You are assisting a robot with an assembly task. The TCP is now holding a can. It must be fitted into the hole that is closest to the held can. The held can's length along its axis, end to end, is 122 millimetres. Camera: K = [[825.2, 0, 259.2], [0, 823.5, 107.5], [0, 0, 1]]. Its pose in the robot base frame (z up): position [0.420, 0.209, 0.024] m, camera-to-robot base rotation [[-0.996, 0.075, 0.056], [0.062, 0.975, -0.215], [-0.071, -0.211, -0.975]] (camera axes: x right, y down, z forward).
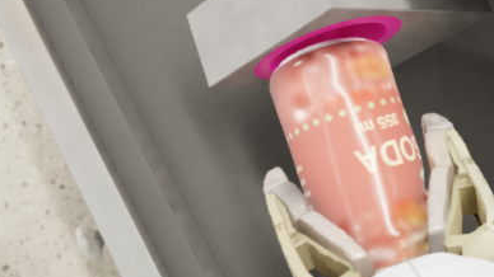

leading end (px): [322, 54]
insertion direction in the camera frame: [-0.30, -0.93, 0.22]
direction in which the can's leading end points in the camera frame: [-0.30, -0.93, 0.22]
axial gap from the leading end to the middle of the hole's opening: 0 mm
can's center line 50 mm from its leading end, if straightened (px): [352, 139]
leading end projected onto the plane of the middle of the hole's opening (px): [322, 54]

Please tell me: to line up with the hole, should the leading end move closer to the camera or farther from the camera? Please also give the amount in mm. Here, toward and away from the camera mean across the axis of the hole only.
Can't tell exactly from this view: probably between 13 mm closer and 2 mm closer. A closer look or another angle would help.

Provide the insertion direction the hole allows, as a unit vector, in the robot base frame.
[0.25, -0.97, 0.00]

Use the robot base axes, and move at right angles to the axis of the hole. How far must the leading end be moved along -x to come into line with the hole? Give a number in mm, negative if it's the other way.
3

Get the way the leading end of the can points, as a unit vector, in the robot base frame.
[0.24, -0.97, 0.00]

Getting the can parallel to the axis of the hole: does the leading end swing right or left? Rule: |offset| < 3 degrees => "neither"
neither

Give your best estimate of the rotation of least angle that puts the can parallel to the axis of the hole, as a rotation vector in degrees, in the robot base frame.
[0, 0, 0]
